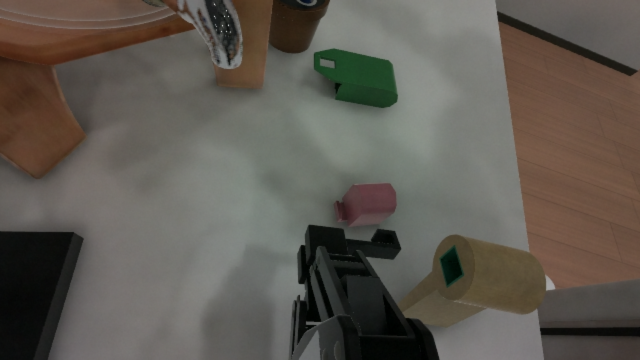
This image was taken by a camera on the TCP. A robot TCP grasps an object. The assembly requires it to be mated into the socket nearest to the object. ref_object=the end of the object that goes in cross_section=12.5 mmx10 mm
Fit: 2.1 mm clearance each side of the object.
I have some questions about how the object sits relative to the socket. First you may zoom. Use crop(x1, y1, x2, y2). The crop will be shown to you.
crop(290, 150, 470, 330)
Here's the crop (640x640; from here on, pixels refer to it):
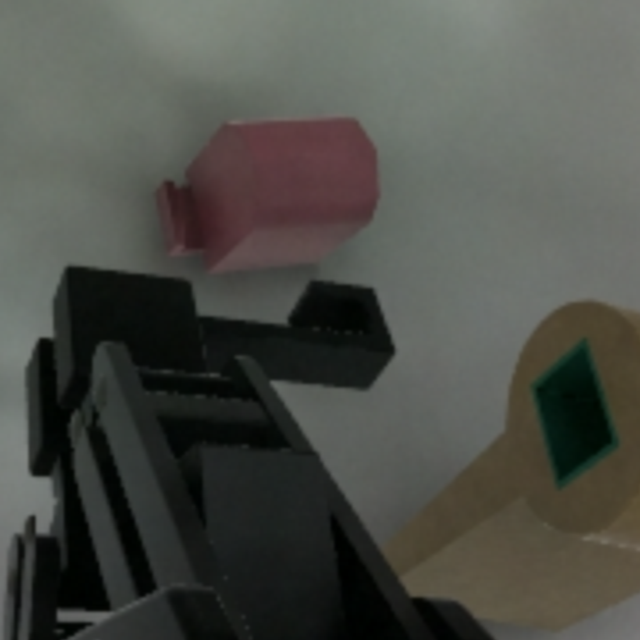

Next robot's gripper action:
Swing the object's tail end 5.5 degrees toward the top of the picture and 4.2 degrees away from the viewer, pivoting on its leading end. Twist it 5.7 degrees clockwise, as seen from its tail end. Move the object 5 mm toward the bottom of the picture and 2 mm away from the viewer. Then push it straight in.
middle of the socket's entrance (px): [571, 413]
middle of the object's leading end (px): [371, 338]
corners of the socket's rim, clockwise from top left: [535, 388], [584, 345], [613, 441], [559, 481]
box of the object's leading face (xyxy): [348, 286, 398, 391]
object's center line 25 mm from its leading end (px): [221, 321]
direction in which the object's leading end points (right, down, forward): [0.96, 0.16, 0.24]
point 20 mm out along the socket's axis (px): [459, 388]
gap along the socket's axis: 37 mm
